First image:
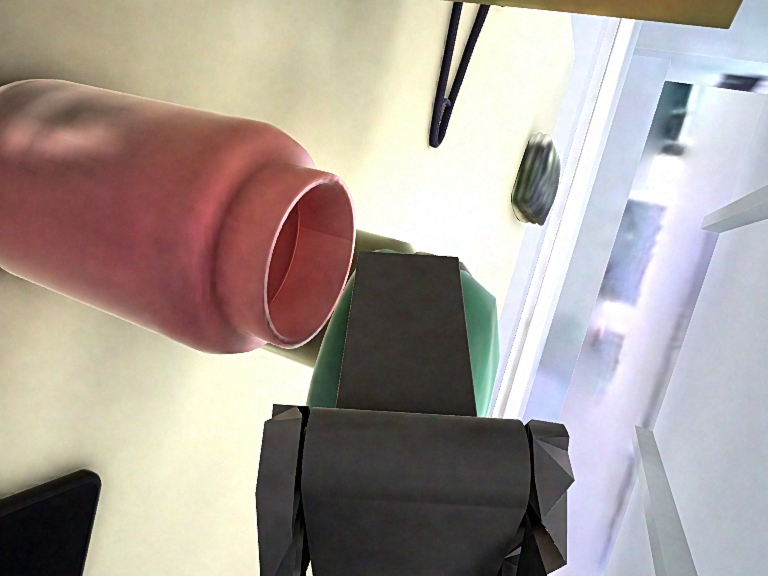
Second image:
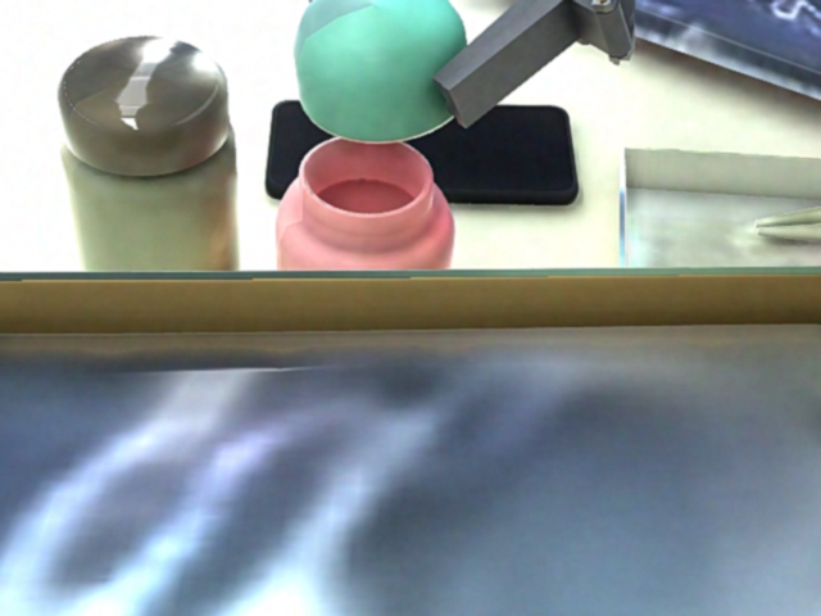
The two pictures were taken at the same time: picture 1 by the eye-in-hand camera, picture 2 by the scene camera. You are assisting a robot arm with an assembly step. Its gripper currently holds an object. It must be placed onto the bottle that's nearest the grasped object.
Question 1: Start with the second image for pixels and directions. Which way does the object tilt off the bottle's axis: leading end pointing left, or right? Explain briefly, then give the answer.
Leading end at (385, 89)
30 mm back along its center line: (377, 27)
If it were straight, that would be at (387, 25)
The difference has a component of 10.1 px left
At about 2.52 px/mm, that's 10.1 / 2.52 = 4.0 mm
Its rear end leans asin(4.0 / 30) = 8° that way, so its leading end points right
Final answer: right
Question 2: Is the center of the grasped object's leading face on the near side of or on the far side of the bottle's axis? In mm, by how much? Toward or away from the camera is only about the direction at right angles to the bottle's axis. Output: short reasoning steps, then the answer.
The second image: leading end at (385, 89), bottle at (365, 175)
The first image: leading end at (351, 369), bottle at (314, 263)
Let g be the gap along the axis, d the offset away from the second image's camera, and s the offset to the right in the second image
s ≈ 7.3 mm
In the second image it looks 35.2 mm out along the axis: 0.8 g + 0.61 d = 35.2
In the first image it looks 26.6 mm across the axis (down is positive): 0.99 d + 0.11 s = 26.6
Solving: g = 24.1 mm, d = 26.1 mm
Final answer: far side, 26.1 mm
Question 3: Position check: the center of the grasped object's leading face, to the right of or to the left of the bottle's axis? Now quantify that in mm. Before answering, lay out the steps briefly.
Leading end at (385, 89), bottle at (365, 175)
Gap along the axis ≈ 24.5 mm
Pushed straight on, it lands at (384, 137)
Its miss has a component of 17.7 px right
Scale that way ≈ 2.41 px/mm
Offset = 17.7 / 2.41 = 7.3 mm
Final answer: right, 7.3 mm
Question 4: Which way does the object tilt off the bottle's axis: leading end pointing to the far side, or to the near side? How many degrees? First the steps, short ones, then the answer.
Leading end at (385, 89)
30 mm back along its center line: (377, 27)
If it were straight, that would be at (387, 25)
The difference has a component of 1.4 px to the near side
At about 1.35 px/mm, that's 1.4 / 1.35 = 1.0 mm
Its rear end leans asin(1.0 / 30) = 2° that way, so its leading end points to the far side
Final answer: far side, 2°
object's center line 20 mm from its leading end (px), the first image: (417, 389)
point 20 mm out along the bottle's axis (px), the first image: (370, 280)
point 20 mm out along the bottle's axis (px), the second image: (366, 134)
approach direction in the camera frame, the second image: [-0.03, 0.74, 0.67]
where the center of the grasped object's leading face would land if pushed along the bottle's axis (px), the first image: (282, 343)
